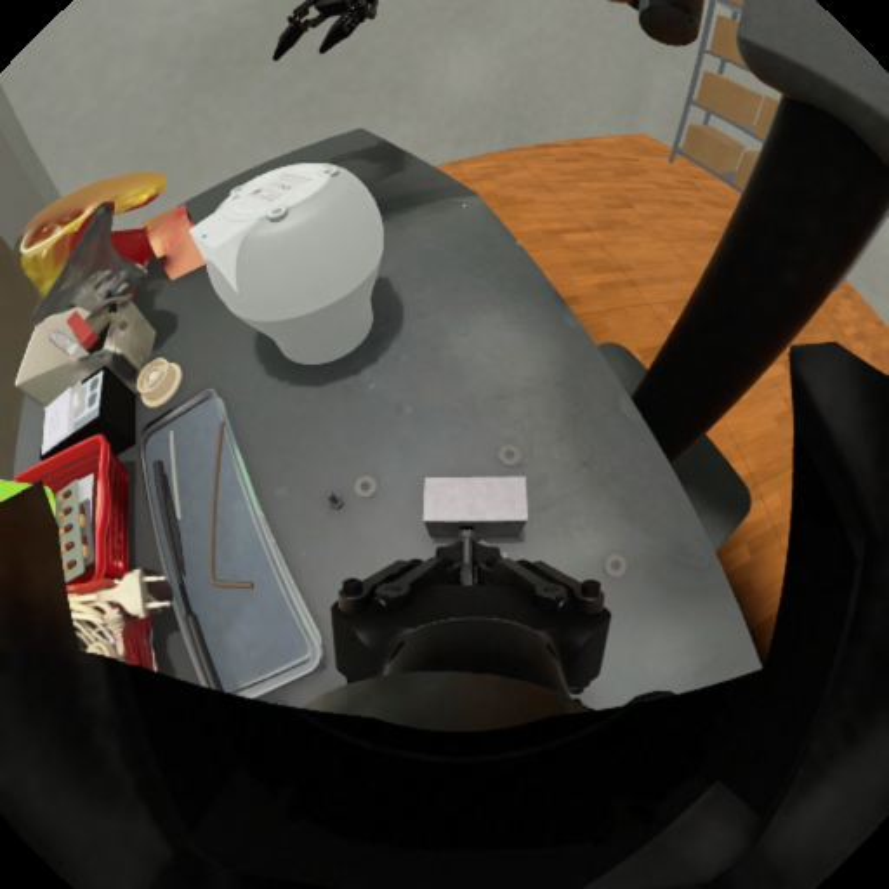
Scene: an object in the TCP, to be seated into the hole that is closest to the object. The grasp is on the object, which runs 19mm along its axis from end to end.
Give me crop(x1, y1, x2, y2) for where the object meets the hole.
crop(400, 460, 580, 640)
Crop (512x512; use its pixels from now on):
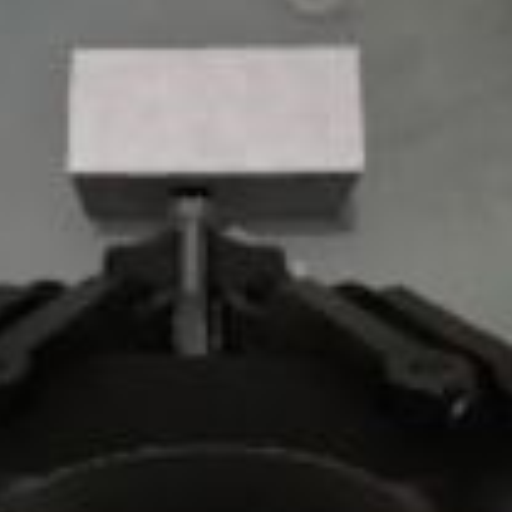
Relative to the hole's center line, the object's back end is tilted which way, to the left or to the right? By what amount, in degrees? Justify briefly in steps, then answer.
Leading end at (191, 203)
10 mm back along its center line: (191, 249)
If it were straight, that would be at (191, 249)
The difference has a component of 0.1 px to the left
At about 4.8 px/mm, that's 0.1 / 4.8 = 0.0 mm
Its back end leans asin(0.0 / 10) = 0° that way
So: 0 degrees
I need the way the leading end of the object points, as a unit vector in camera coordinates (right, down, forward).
[0.02, -0.90, 0.44]
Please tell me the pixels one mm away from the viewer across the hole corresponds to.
1.2
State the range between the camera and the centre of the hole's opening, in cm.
23.6 cm
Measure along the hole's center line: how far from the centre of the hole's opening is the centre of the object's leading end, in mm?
1.2 mm
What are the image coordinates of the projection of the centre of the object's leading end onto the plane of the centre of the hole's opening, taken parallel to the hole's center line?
(191, 197)
